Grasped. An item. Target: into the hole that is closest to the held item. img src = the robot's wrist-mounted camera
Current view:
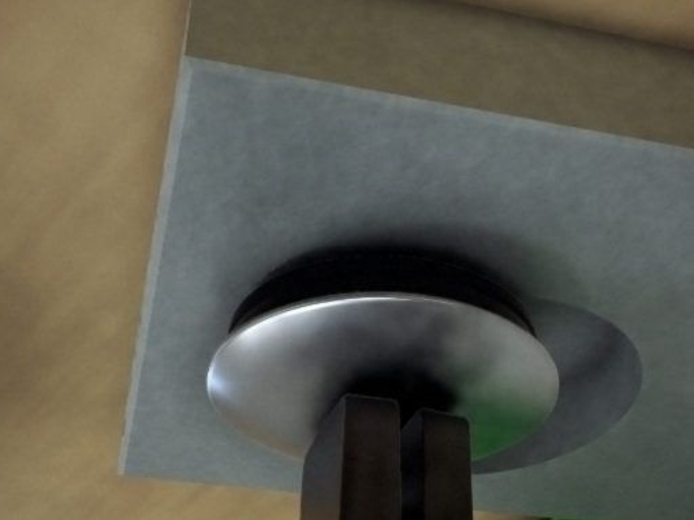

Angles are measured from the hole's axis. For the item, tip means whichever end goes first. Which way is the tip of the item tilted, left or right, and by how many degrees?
Right, 4 degrees
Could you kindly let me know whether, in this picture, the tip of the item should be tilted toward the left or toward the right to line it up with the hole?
The tip should be tilted toward the left.
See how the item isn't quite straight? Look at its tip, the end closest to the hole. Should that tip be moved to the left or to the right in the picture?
Left
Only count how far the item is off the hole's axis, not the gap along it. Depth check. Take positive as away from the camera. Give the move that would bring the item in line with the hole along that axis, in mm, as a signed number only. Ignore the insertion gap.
+21
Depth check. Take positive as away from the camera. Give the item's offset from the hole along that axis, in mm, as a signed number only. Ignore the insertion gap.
-21
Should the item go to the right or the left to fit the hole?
It should go to the right.
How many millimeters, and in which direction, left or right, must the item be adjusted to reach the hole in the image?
14 mm, right
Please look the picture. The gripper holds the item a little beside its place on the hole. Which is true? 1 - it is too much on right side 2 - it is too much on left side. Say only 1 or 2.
2
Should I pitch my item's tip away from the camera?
Yes.
